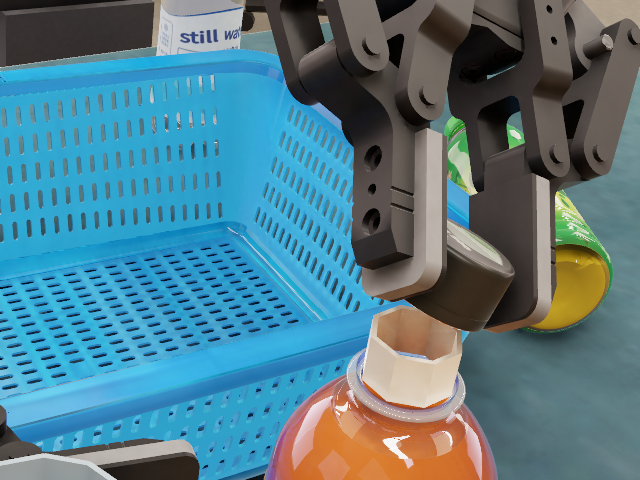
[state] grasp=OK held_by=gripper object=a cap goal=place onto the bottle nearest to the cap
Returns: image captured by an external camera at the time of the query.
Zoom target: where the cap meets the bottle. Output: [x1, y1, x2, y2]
[300, 220, 550, 470]
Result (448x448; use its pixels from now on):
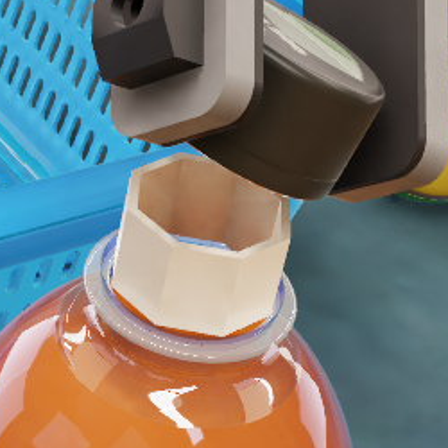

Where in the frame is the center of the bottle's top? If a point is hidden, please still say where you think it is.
(210, 204)

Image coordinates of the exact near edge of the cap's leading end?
(233, 175)

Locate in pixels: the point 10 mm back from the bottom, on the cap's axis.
(268, 78)

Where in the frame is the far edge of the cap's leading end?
(230, 103)

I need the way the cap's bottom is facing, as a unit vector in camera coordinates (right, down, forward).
[-0.48, 0.83, 0.28]

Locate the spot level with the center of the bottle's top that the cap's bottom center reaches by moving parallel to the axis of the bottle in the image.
(214, 213)

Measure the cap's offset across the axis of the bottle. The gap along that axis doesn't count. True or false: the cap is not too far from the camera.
True

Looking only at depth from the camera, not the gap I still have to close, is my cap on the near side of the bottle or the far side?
It's on the near side.

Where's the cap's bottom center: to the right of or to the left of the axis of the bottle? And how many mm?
0.7 mm right

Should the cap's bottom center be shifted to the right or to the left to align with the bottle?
left

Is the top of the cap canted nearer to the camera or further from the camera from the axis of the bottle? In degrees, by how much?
16° further

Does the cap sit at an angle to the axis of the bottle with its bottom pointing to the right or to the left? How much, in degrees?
18° left

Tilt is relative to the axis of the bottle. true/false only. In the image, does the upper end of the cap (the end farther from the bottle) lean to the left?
false

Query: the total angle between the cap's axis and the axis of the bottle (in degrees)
24
